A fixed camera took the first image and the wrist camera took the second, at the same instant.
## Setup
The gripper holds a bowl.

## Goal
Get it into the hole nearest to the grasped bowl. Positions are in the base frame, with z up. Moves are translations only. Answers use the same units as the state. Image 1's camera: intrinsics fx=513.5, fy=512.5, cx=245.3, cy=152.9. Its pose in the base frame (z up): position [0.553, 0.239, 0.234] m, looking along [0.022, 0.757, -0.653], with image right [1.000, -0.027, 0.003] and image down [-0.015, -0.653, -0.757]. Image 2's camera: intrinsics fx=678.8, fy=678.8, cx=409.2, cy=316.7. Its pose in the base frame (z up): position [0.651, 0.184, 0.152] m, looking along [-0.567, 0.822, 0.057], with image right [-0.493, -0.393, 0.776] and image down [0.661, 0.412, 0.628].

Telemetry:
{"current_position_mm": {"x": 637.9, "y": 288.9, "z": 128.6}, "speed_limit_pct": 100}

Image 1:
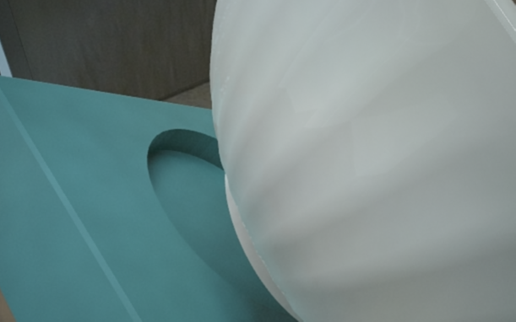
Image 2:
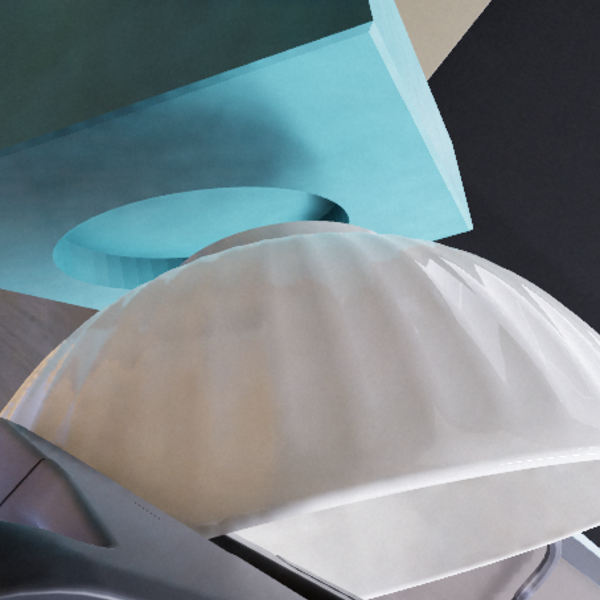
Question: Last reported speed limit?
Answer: 100%
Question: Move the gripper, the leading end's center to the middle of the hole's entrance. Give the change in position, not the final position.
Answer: {"x": -13.5, "y": 30.9, "z": -28.2}
